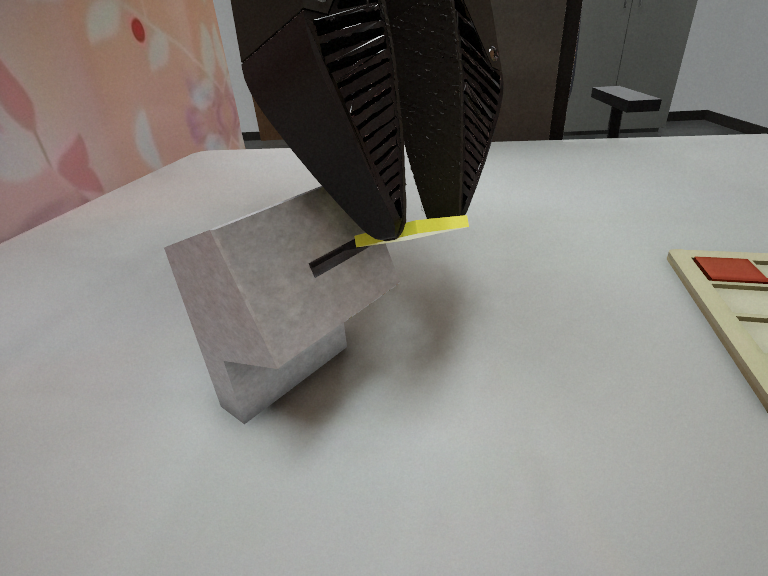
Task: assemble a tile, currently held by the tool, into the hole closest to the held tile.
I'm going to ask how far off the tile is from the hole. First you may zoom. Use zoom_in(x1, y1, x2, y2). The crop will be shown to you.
zoom_in(270, 100, 500, 330)
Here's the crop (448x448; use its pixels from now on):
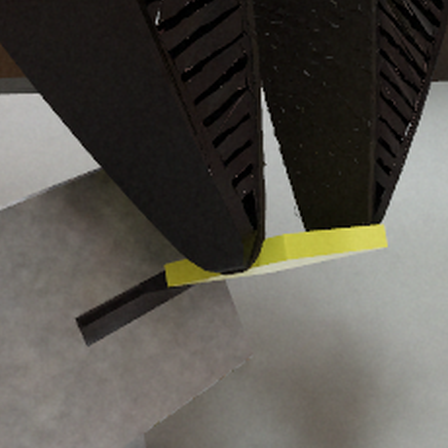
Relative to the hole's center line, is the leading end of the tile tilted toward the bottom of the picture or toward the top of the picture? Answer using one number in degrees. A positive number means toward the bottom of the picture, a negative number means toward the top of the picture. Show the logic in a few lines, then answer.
Leading end at (219, 269)
20 mm back along its center line: (312, 247)
If it were straight, that would be at (311, 250)
The difference has a component of 2.6 px toward the top of the picture
At about 6.66 px/mm, that's 2.6 / 6.66 = 0.4 mm
Its back end leans asin(0.4 / 20) = 1° that way, so its leading end points toward the bottom of the picture
Answer: +1
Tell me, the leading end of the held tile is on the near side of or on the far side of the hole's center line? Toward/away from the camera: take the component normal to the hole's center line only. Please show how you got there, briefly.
Leading end at (219, 269), hole at (140, 299)
Gap along the axis ≈ 7.4 mm
Pushed straight in, it lands at (190, 275)
Its miss has a component of 53.5 px to the far side
Scale that way ≈ 4.45 px/mm
Offset = 53.5 / 4.45 = 12.0 mm
Answer: far side
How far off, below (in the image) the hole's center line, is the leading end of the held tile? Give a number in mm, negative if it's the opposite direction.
-2.5
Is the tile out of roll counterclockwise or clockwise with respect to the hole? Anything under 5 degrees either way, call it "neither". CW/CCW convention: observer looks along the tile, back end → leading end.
clockwise
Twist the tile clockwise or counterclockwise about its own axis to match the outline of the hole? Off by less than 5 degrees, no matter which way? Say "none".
counterclockwise
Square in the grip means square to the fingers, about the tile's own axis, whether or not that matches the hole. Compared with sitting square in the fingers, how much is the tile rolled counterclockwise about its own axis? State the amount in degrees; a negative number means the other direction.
-1
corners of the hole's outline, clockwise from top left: (74, 318), (188, 257), (198, 283), (87, 347)
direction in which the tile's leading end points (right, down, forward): [-0.70, 0.08, 0.71]
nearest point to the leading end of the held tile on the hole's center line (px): (169, 294)
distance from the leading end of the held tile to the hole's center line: 12.3 mm
